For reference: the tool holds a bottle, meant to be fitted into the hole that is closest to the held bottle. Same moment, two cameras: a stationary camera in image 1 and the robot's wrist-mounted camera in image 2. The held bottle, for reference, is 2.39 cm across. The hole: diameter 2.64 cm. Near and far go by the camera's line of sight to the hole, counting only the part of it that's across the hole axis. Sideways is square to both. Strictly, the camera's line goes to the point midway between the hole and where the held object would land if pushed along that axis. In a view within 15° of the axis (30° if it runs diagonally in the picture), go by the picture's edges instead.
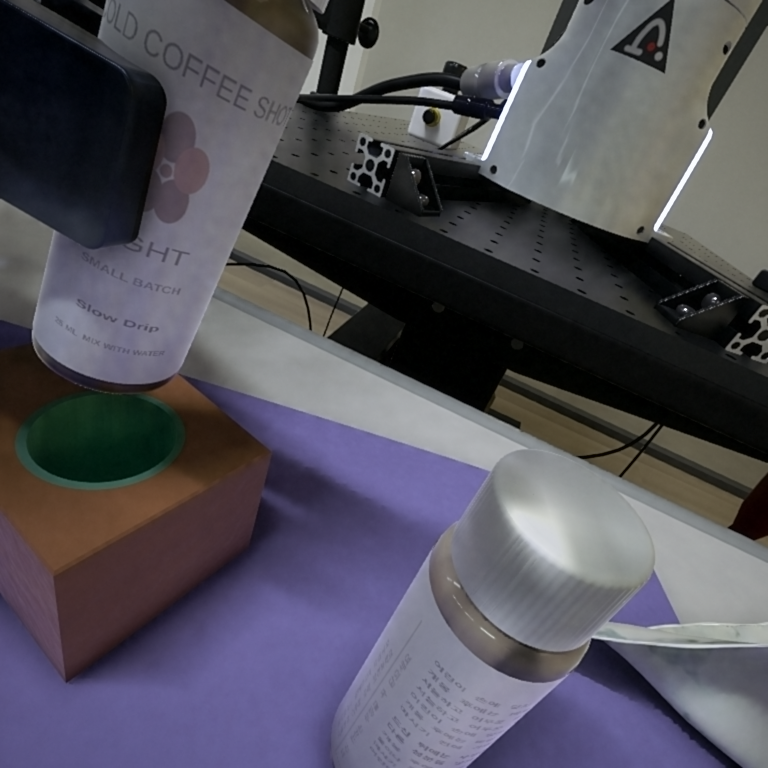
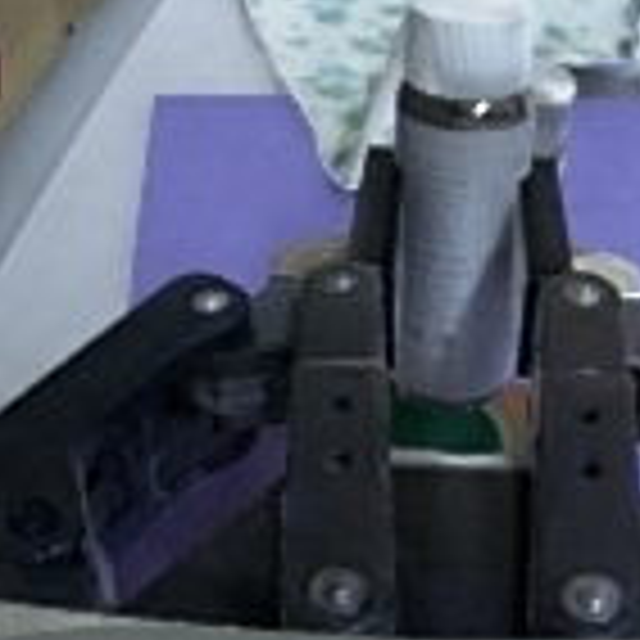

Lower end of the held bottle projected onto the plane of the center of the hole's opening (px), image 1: (110, 434)
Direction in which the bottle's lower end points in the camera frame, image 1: [-0.52, 0.73, 0.45]
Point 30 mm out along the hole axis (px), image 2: (458, 347)
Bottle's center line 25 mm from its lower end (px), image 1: (149, 236)
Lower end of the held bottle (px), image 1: (109, 354)
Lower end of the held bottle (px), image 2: (451, 377)
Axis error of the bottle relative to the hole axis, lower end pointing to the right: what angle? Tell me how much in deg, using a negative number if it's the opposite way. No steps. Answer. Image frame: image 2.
6
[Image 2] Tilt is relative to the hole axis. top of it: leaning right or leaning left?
left
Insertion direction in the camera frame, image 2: [-0.16, 0.77, 0.62]
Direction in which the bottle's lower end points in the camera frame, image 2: [-0.06, 0.89, 0.44]
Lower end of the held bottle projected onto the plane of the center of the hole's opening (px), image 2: (439, 436)
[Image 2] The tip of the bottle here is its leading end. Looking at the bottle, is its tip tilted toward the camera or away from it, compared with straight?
toward
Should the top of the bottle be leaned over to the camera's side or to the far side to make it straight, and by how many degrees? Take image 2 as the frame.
To the camera's side, 12 degrees.
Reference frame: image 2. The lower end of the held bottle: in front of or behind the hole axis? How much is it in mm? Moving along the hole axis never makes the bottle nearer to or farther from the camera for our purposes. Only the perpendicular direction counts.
0.6 mm behind
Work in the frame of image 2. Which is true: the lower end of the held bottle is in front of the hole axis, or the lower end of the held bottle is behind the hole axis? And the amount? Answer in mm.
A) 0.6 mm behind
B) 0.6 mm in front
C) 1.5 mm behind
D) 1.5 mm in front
A
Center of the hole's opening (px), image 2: (440, 439)
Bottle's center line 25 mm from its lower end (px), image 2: (456, 271)
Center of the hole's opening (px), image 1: (107, 433)
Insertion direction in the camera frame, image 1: [-0.31, 0.80, 0.52]
